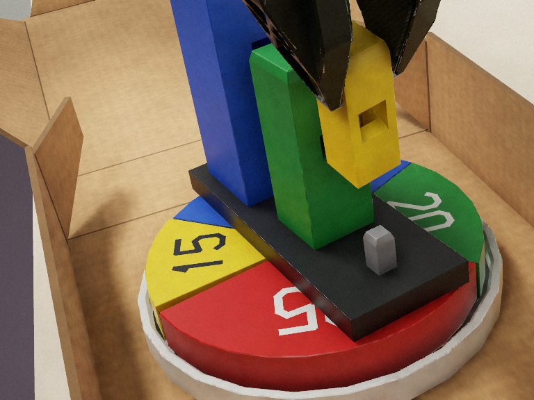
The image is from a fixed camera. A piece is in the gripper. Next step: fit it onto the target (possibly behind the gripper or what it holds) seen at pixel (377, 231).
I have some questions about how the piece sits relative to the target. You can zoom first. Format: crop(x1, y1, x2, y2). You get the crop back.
crop(190, 0, 490, 300)
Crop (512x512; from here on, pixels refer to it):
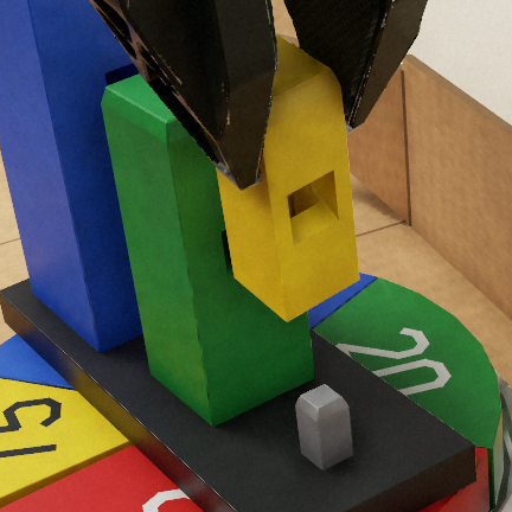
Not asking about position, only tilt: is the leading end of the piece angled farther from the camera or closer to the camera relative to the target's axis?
farther
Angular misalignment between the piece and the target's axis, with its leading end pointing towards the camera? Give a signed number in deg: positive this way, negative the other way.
-10
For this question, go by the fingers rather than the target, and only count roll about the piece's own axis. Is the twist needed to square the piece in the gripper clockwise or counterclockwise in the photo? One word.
clockwise
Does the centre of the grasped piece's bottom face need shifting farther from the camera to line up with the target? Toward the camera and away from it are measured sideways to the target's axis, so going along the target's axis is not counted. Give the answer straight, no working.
yes
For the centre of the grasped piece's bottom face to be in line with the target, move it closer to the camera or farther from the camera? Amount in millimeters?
1.8 mm farther
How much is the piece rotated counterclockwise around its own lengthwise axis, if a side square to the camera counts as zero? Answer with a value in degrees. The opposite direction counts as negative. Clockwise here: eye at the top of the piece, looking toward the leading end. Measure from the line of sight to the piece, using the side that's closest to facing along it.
32
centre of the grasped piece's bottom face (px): [296, 279]
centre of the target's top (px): [320, 395]
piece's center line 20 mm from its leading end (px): [283, 176]
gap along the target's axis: 23.6 mm
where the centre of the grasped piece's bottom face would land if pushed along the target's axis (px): [310, 402]
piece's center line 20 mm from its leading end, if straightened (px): [282, 163]
